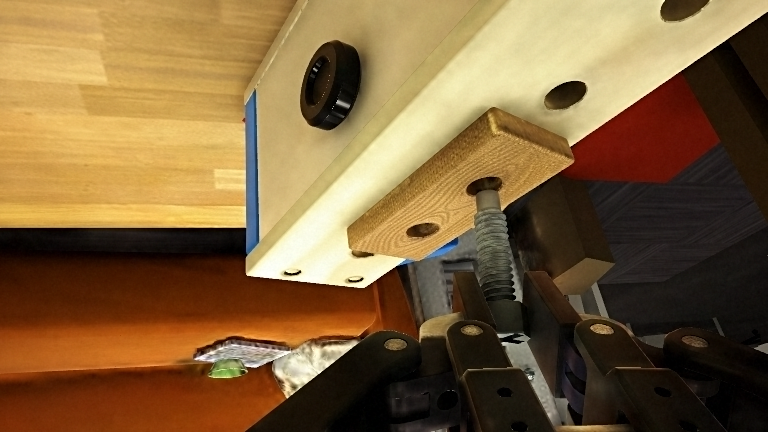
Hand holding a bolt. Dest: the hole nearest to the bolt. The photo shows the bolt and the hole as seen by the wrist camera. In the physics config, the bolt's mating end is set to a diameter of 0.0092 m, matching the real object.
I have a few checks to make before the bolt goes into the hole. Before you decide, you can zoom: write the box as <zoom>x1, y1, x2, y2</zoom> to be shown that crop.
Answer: <zoom>410, 130, 560, 280</zoom>
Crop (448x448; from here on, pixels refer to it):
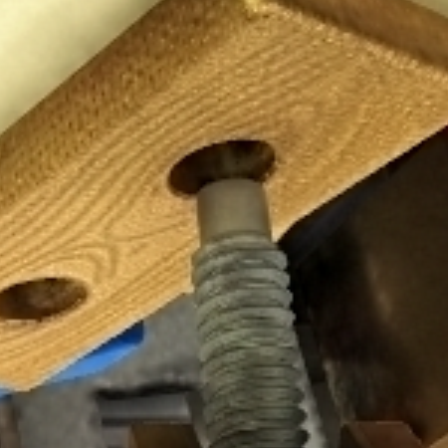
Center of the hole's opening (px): (223, 171)
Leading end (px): (230, 193)
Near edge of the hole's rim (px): (215, 144)
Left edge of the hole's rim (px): (170, 185)
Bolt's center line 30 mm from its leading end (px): (256, 427)
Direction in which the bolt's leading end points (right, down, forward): [0.00, -0.89, 0.46]
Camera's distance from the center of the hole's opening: 18.8 cm
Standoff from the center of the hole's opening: 3.7 mm
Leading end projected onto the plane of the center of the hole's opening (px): (223, 167)
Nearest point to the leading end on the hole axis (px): (230, 196)
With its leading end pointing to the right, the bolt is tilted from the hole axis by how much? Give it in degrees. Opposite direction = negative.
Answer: +8
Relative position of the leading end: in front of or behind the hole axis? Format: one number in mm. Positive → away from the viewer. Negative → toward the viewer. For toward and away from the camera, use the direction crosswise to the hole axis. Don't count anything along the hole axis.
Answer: -0.8
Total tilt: 8°
